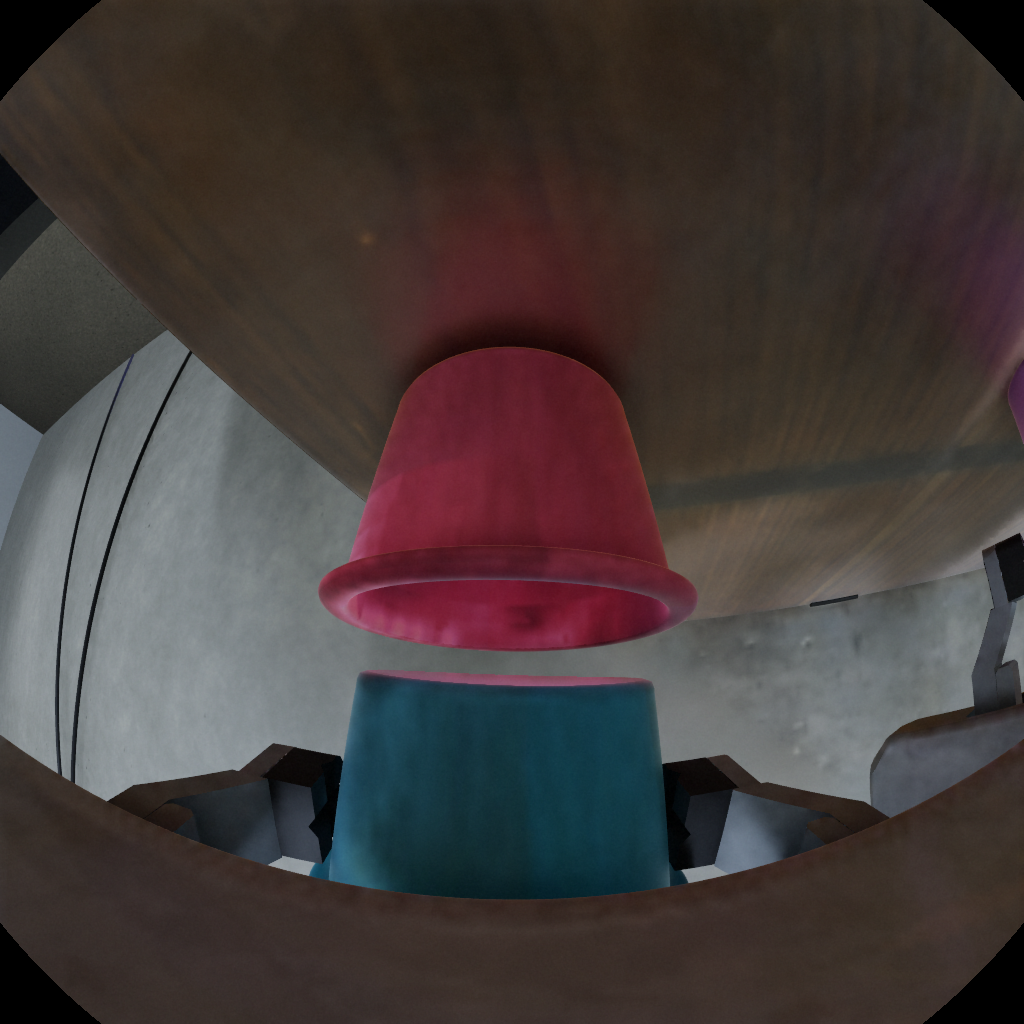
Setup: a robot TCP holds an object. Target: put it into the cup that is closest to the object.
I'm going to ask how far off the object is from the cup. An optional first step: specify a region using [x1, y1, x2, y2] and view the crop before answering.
[210, 350, 820, 960]
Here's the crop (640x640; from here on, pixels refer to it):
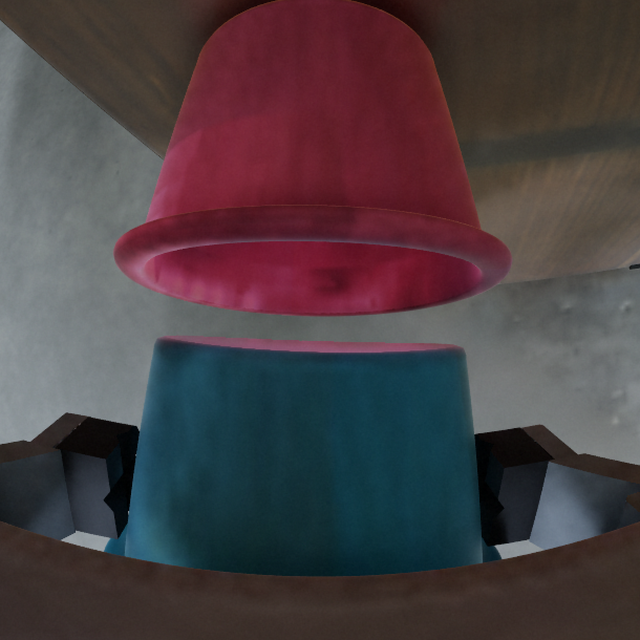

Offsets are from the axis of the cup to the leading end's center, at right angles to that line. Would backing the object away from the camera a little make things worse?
Yes

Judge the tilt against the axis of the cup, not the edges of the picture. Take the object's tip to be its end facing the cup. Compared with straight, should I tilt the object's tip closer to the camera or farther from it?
Farther from the camera.

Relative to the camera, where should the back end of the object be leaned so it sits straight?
Toward the camera

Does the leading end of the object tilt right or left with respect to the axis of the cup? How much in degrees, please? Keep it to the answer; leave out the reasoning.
1 degree right

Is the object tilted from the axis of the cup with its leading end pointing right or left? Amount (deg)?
1 degree right

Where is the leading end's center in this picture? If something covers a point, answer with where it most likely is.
(310,344)

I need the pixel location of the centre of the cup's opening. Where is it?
(311,290)

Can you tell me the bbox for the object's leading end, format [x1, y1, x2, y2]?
[155, 334, 465, 353]

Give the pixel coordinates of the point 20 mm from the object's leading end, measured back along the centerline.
(307,447)

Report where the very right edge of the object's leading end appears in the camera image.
(458,343)

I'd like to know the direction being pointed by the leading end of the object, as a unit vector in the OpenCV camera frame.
[0.03, -0.94, 0.33]

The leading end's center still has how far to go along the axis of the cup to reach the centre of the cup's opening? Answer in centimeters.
0.94 cm

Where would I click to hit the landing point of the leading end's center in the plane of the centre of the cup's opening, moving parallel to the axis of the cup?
(311,295)

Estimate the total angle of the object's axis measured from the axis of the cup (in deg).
7
